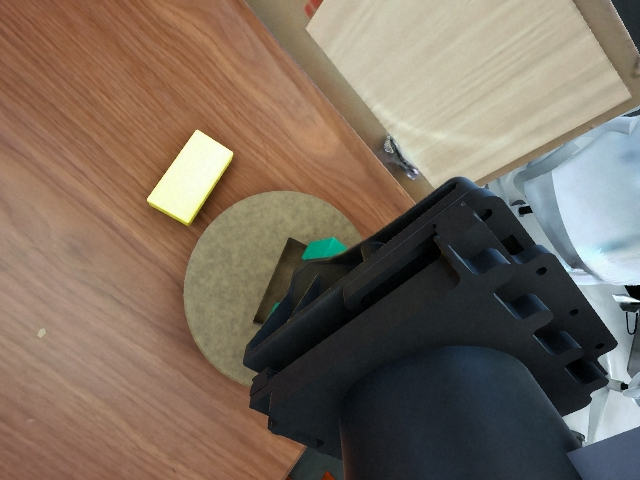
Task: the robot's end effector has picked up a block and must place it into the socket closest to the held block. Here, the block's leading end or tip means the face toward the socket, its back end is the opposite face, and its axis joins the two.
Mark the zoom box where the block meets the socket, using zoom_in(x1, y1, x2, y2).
zoom_in(170, 200, 390, 420)
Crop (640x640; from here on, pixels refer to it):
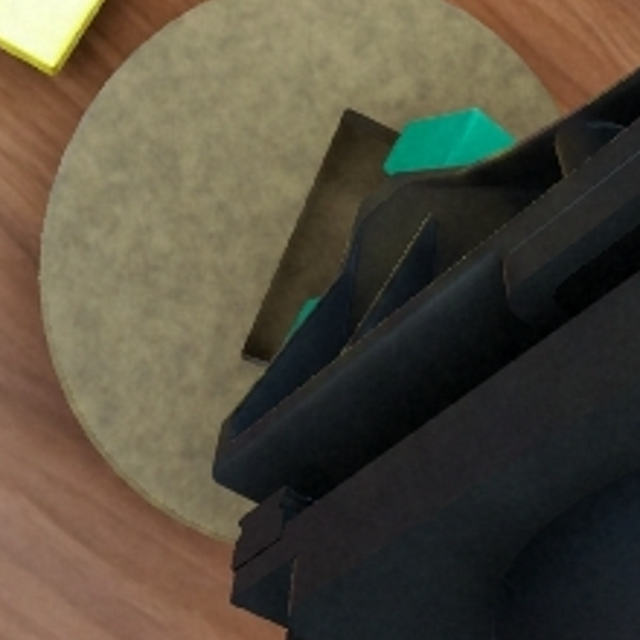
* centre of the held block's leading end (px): (393, 264)
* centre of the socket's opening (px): (354, 253)
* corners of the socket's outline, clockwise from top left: (346, 106), (456, 160), (362, 403), (238, 358)
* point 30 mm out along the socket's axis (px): (398, 259)
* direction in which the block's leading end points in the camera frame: [-0.52, 0.10, 0.85]
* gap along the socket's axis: 11 mm
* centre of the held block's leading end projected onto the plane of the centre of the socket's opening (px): (378, 262)
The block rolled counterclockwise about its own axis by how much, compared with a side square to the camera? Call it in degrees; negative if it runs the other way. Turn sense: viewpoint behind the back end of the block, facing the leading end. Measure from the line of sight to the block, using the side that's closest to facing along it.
-25
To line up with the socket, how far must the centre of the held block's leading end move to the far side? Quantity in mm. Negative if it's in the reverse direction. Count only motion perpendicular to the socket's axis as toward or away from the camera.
-6
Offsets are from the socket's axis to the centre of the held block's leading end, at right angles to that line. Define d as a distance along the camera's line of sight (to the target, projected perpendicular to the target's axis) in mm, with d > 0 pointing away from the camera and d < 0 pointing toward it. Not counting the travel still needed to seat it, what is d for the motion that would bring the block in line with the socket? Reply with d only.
-6
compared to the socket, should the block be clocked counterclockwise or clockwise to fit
counterclockwise
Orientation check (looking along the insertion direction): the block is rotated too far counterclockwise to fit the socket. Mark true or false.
False
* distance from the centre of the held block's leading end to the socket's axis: 6 mm
